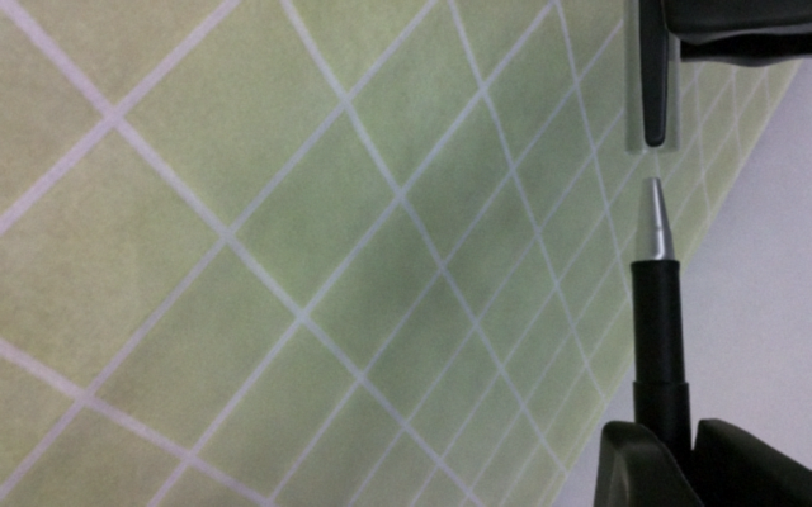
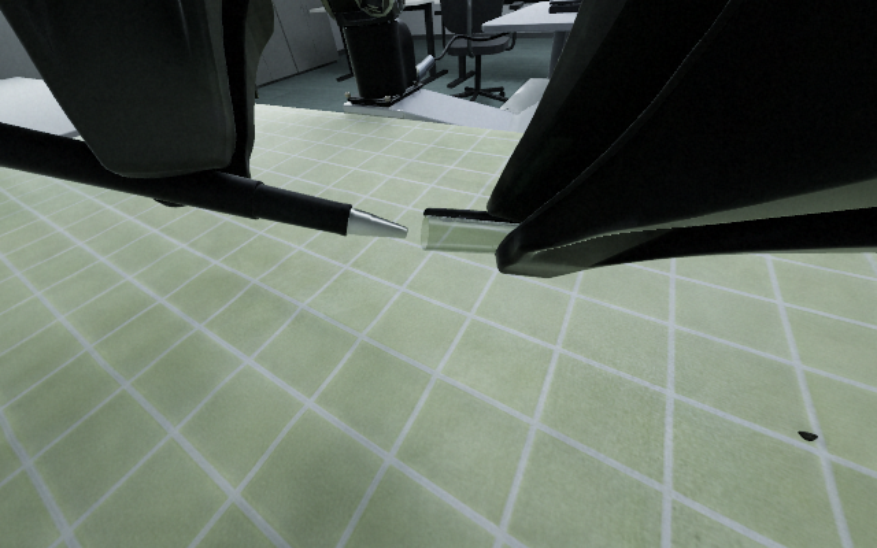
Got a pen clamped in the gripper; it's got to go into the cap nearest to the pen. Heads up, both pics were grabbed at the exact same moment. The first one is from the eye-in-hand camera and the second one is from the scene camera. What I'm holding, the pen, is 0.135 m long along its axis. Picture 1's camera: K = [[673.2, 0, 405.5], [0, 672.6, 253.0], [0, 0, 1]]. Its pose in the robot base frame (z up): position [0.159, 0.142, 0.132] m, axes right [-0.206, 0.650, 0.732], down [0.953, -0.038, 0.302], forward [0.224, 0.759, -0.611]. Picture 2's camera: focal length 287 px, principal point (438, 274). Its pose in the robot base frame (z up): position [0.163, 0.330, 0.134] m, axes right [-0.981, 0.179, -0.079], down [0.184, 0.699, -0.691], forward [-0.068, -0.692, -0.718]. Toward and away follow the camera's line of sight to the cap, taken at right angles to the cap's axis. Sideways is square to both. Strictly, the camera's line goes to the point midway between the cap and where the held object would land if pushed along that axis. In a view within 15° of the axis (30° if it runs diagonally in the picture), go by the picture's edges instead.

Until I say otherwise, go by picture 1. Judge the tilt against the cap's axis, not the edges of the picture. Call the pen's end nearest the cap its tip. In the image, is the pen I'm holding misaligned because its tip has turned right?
No
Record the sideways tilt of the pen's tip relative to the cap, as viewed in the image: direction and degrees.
Left, 2°
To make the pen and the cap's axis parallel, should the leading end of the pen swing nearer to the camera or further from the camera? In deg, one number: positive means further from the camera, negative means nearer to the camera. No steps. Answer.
-9
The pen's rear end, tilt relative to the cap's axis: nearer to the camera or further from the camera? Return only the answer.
nearer
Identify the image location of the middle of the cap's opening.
(652, 151)
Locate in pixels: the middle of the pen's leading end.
(650, 178)
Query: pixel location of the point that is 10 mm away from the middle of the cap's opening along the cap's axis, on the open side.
(652, 206)
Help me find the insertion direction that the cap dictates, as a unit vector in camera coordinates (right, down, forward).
[-0.02, -1.00, -0.03]
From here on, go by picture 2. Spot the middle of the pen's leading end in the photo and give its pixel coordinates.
(406, 233)
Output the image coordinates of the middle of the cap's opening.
(424, 233)
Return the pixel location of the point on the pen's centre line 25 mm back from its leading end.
(310, 212)
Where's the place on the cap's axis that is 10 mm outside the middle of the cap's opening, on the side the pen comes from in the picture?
(388, 230)
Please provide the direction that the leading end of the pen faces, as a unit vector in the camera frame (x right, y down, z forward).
[0.95, 0.18, 0.24]
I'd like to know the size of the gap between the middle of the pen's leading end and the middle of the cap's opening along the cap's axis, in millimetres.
5 mm
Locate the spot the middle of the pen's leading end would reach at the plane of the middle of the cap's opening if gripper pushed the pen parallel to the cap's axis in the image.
(424, 234)
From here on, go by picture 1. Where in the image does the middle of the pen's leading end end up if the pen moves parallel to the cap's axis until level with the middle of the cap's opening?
(650, 151)
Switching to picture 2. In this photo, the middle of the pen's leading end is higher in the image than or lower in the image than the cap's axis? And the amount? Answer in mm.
0 mm
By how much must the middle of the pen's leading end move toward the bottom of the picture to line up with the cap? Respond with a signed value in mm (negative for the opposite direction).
0
